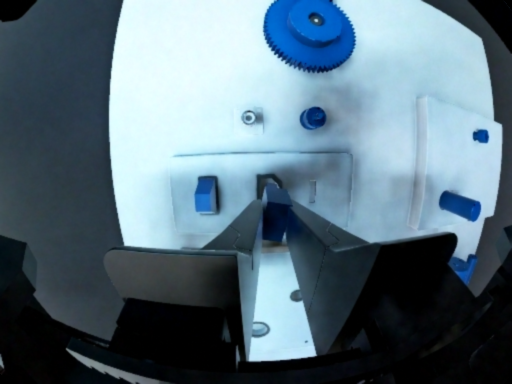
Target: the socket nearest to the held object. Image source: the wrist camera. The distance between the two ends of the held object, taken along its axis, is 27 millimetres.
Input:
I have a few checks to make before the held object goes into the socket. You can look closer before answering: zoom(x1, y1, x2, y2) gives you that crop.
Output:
zoom(230, 150, 330, 250)
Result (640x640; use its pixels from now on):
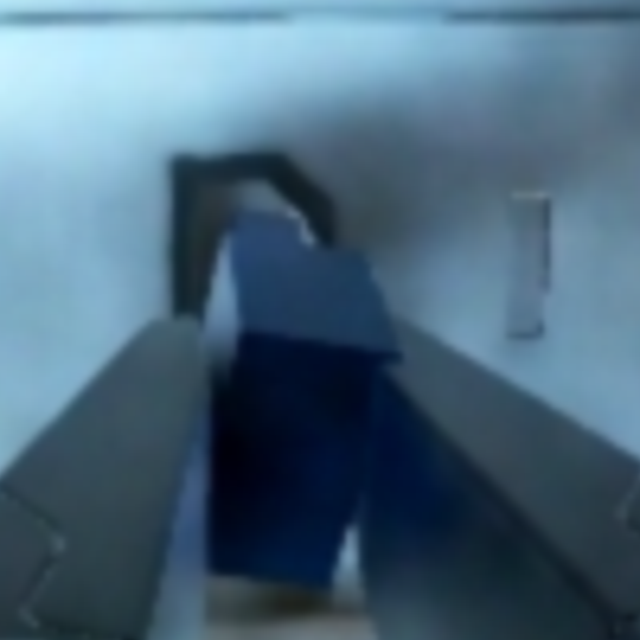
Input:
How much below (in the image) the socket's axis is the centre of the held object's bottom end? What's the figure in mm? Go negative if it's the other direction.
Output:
0
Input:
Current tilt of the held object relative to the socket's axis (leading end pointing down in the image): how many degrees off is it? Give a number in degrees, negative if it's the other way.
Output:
-13
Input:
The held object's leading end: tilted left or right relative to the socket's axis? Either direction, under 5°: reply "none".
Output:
none
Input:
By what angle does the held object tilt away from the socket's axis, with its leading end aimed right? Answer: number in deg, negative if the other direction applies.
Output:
0
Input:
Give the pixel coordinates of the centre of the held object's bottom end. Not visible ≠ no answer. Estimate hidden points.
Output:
[257, 297]
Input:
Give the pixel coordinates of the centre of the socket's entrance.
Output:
[252, 278]
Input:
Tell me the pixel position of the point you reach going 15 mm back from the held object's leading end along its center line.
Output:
[273, 384]
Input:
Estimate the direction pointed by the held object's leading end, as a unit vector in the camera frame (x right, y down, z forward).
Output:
[-0.03, -0.44, 0.90]
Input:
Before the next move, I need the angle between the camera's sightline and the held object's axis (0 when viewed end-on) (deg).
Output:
28
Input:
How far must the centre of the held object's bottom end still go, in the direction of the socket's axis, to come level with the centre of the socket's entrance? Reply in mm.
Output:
Unclear when looking along the axis: roughly 1 to 15 mm. A look from the side would settle it.
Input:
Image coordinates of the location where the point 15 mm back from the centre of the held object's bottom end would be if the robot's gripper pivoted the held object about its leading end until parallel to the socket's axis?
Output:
[275, 343]
